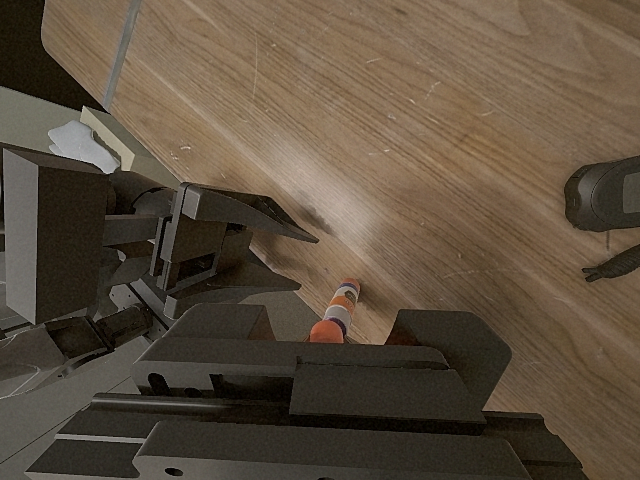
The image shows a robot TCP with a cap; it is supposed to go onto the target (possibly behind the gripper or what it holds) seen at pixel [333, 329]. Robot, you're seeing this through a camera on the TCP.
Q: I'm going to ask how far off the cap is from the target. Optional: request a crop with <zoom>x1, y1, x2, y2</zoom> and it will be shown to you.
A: <zoom>290, 280, 390, 380</zoom>
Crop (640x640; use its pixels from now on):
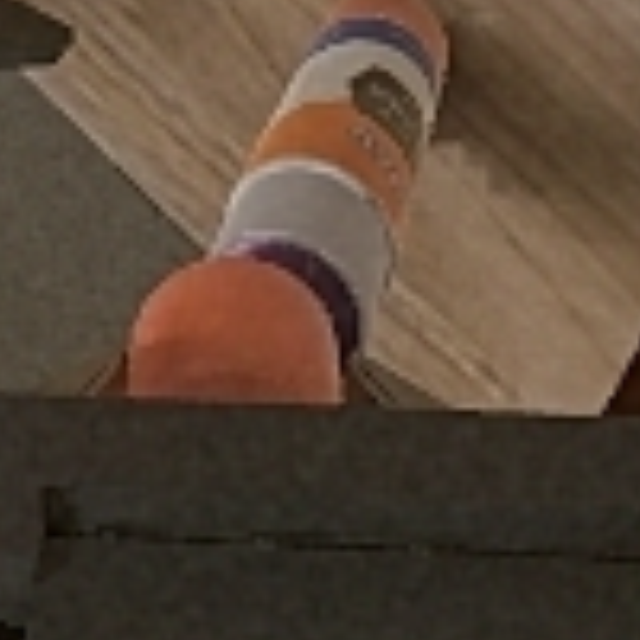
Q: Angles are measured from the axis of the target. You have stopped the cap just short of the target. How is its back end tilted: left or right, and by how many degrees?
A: Right, 13°
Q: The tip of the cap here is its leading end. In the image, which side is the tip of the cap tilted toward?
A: Left
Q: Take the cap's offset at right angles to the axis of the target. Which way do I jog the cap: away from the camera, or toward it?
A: toward
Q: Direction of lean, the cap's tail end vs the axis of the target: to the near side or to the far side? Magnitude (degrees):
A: Near side, 9 degrees
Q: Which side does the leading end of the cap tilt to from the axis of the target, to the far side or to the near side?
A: Far side
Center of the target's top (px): [278, 316]
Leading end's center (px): [233, 354]
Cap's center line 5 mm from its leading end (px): [233, 377]
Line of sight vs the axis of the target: 36 degrees
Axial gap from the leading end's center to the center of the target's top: 9.0 mm
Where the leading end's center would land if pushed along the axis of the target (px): [250, 313]
